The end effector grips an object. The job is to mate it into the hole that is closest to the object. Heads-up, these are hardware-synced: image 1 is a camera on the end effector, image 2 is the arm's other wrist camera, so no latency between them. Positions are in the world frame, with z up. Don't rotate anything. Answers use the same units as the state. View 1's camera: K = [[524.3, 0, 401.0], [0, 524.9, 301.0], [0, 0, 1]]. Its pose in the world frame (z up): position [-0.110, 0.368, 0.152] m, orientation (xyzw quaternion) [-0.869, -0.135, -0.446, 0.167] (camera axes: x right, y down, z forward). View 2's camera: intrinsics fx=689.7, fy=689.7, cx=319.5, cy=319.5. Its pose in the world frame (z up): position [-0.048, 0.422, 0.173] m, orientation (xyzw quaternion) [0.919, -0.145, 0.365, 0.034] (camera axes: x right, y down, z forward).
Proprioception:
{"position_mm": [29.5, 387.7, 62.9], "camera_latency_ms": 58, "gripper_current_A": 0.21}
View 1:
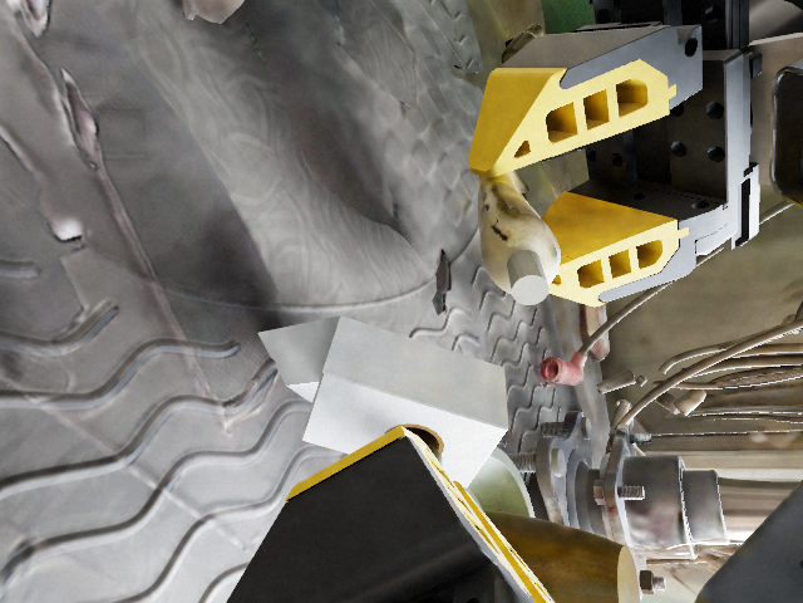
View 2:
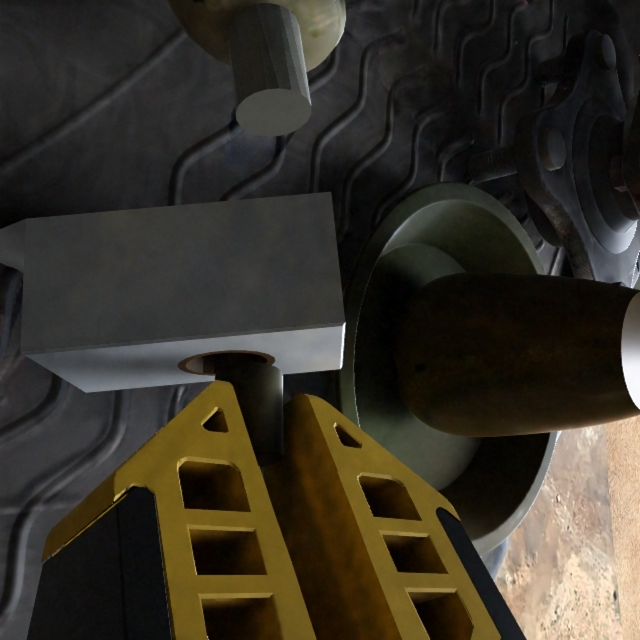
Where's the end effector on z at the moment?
62.9 mm
